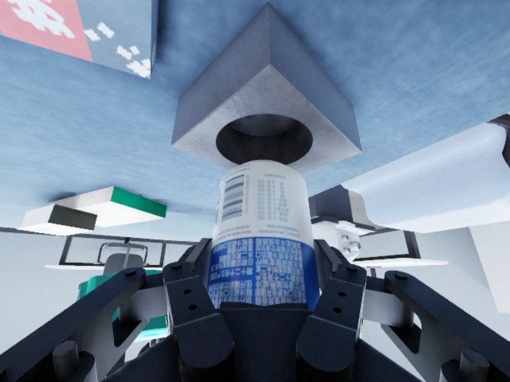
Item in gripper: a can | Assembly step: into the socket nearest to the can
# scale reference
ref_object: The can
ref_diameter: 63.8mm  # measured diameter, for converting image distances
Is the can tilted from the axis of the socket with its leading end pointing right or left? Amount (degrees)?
0 degrees
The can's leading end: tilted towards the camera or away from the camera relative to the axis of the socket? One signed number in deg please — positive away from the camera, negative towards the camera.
11
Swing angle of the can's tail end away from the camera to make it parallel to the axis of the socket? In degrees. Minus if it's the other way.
11
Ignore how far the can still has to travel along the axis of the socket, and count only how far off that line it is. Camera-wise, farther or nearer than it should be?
Farther
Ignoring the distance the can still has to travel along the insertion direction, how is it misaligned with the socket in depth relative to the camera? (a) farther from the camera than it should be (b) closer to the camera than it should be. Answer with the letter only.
a
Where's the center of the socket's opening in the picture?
x=264, y=146
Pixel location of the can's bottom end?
x=262, y=179
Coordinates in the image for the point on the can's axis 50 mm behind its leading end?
x=262, y=243
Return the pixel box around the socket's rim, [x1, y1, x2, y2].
[216, 113, 313, 168]
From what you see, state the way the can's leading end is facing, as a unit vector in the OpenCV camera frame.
[0.02, -0.84, 0.53]
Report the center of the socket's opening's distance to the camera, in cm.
16.1 cm
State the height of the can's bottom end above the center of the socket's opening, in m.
0.0160 m
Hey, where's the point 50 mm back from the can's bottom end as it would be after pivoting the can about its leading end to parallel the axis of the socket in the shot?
x=263, y=246
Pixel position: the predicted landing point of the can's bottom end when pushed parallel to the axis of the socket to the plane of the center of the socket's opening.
x=262, y=161
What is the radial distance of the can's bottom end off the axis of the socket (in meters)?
0.0217 m
